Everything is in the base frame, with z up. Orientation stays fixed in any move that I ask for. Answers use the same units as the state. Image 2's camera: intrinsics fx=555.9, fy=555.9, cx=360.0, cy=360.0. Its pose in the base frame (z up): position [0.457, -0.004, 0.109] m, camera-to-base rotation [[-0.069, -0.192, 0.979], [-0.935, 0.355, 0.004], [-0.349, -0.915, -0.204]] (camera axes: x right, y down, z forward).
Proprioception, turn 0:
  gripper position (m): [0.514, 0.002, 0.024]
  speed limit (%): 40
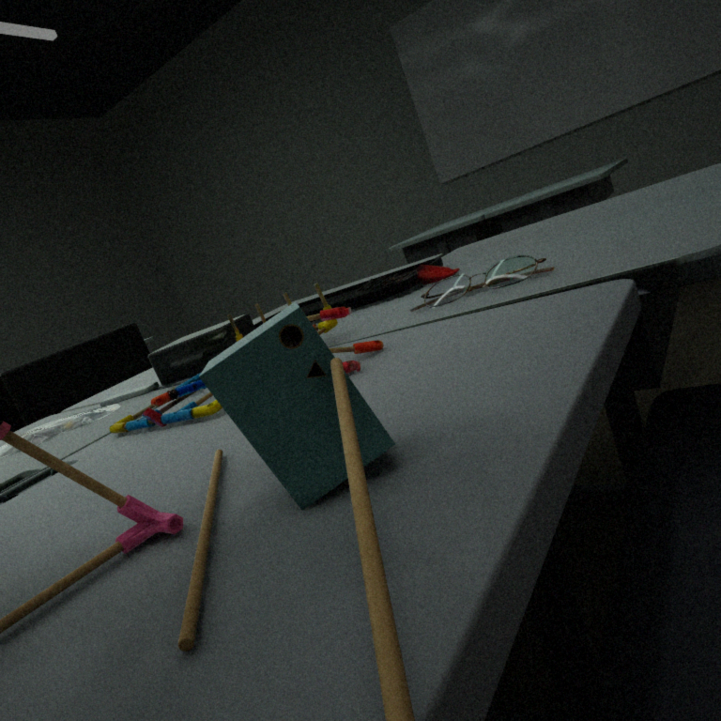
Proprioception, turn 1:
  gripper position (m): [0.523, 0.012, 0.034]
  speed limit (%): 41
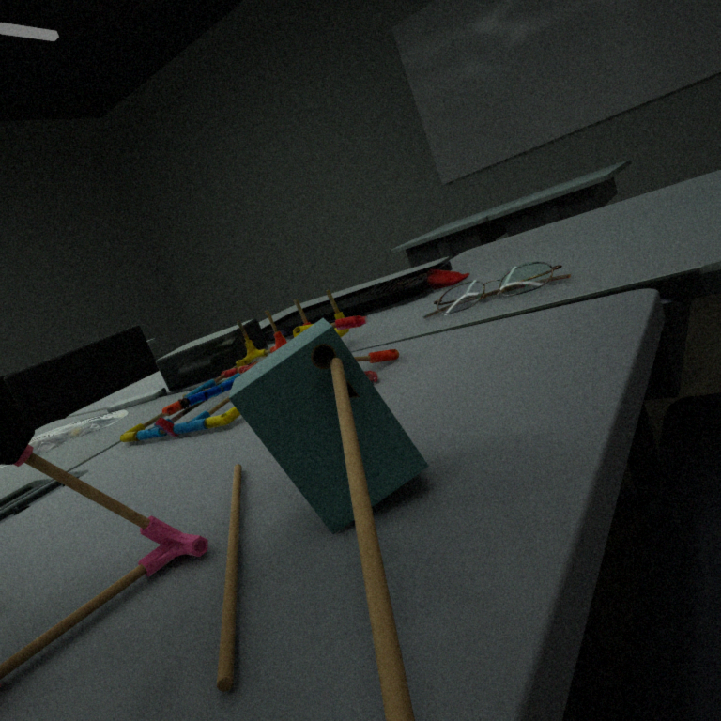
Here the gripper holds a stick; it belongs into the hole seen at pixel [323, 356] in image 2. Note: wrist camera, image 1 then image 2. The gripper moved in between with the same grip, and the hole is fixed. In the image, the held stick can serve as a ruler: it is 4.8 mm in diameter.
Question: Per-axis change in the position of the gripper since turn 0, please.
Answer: [0.009, 0.010, 0.010]
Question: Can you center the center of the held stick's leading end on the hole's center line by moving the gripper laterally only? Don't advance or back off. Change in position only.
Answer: [0.000, 0.004, 0.004]
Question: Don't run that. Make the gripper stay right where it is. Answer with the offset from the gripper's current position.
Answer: [0.000, 0.000, 0.000]
